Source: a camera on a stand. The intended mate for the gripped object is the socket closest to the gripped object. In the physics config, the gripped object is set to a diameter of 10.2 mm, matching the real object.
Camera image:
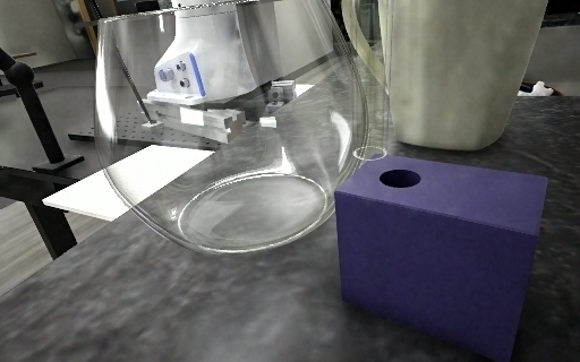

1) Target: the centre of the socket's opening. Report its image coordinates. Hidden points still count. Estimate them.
(399, 178)
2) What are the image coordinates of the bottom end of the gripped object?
(369, 153)
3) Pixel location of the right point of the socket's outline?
(421, 178)
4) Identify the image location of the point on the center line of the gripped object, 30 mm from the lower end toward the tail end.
(371, 47)
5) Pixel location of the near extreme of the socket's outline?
(400, 187)
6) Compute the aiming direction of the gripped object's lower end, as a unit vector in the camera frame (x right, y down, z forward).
[0.10, 0.86, 0.50]
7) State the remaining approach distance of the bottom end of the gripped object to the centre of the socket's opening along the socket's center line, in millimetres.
9 mm
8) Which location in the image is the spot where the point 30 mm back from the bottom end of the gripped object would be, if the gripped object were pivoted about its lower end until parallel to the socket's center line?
(367, 47)
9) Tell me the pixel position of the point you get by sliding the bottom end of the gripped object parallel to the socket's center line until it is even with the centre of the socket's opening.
(370, 179)
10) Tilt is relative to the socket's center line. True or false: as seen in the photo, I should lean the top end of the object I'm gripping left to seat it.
True
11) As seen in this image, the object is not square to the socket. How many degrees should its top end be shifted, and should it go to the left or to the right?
2 degrees, to the left
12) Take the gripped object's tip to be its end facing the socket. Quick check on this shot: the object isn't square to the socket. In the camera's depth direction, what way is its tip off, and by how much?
Away from the camera, 3°
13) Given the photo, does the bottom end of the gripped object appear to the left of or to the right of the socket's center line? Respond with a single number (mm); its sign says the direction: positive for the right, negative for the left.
-9
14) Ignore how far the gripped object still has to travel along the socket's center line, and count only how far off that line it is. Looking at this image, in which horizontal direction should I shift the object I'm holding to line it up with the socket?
To the right.
